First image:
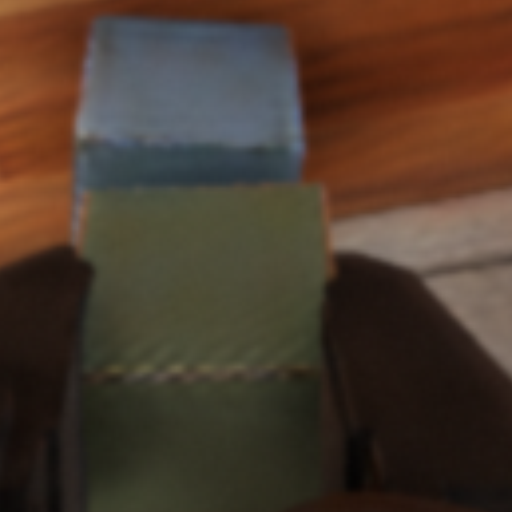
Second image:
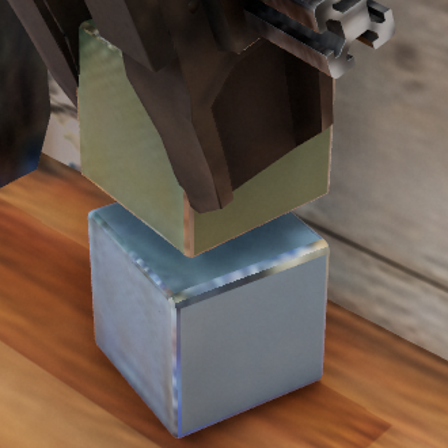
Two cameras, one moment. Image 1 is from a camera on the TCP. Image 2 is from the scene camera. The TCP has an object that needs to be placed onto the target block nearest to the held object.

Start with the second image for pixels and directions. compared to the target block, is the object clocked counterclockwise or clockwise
counterclockwise

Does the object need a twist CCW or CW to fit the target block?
It needs a 7° twist CW.

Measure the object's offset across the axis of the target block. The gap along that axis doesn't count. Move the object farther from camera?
No

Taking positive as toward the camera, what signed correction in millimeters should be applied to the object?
+4.1 mm

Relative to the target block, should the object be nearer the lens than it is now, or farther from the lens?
Nearer
